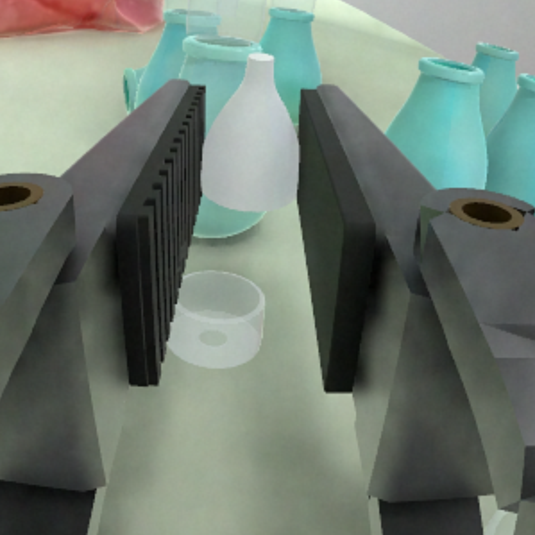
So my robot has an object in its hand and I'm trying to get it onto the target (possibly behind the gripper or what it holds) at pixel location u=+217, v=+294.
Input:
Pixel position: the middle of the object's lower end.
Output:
(248, 185)

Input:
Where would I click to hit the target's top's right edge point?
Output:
(265, 299)

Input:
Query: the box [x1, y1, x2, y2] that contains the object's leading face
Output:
[198, 161, 299, 212]

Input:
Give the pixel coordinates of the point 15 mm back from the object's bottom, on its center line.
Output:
(255, 114)

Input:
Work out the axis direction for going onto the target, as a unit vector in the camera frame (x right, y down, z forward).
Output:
[-0.12, 0.90, 0.42]

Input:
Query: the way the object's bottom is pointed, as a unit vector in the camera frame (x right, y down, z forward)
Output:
[-0.09, 0.84, 0.53]

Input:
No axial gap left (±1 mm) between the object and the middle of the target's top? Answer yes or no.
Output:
no

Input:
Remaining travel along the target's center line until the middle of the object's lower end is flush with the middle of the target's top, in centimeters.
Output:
2.08 cm

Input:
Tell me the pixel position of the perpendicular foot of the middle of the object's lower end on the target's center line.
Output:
(227, 198)

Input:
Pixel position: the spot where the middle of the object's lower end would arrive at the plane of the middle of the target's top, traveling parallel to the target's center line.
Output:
(237, 276)

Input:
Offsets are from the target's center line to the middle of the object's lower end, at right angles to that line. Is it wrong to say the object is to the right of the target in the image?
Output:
No

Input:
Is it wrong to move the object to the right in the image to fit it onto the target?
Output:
Yes

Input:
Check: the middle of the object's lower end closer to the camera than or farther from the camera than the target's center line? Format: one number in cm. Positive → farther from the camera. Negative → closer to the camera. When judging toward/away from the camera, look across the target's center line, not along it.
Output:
+0.75

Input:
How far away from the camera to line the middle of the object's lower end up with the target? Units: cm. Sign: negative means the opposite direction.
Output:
-0.75

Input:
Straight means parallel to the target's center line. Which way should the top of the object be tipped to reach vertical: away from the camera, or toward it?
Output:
away

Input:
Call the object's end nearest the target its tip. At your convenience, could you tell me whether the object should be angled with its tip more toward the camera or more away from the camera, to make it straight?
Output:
Toward

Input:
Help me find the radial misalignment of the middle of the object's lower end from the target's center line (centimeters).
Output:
0.84

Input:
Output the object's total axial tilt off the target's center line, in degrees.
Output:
7
